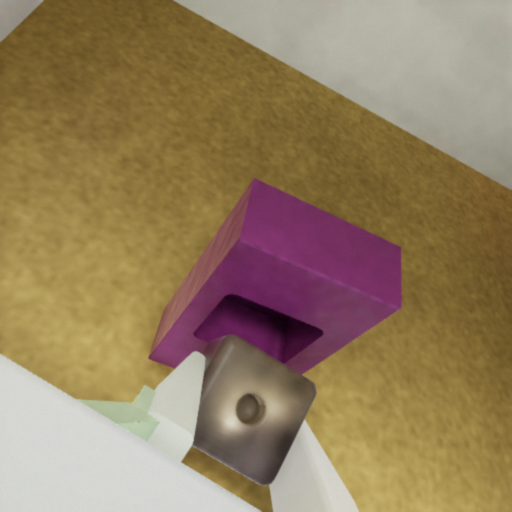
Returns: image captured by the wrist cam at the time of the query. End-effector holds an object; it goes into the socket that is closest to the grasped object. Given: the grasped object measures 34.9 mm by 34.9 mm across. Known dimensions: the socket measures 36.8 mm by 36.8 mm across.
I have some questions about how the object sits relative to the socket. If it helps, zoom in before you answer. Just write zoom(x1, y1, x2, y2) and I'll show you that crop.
zoom(30, 202, 340, 512)
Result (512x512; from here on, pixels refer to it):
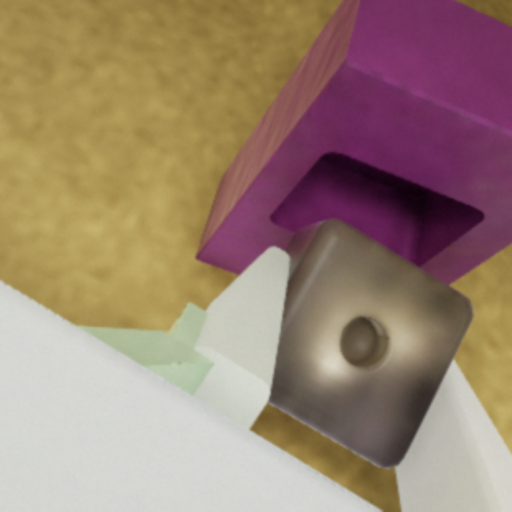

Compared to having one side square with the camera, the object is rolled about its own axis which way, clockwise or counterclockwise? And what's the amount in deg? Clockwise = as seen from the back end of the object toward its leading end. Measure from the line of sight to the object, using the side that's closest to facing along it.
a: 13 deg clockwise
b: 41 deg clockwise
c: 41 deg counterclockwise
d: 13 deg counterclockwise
a

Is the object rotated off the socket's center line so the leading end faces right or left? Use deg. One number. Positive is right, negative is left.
+18

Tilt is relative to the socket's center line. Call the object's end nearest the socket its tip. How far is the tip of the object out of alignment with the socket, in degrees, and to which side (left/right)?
18 degrees, right

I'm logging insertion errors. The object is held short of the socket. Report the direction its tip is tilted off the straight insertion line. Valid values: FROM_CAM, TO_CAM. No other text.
TO_CAM

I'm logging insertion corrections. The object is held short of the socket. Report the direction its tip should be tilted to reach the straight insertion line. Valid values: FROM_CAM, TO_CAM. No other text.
FROM_CAM

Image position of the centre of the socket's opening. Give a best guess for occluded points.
[372, 217]

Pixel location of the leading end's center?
[384, 259]

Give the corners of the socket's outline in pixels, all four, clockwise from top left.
[328, 148], [491, 214], [409, 275], [265, 221]

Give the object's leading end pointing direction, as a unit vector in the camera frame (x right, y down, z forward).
[0.48, -0.82, 0.31]

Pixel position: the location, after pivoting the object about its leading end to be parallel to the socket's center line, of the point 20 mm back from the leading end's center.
[368, 352]

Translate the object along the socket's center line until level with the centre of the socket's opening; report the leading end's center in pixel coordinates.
[391, 221]

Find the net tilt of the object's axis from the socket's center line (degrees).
25
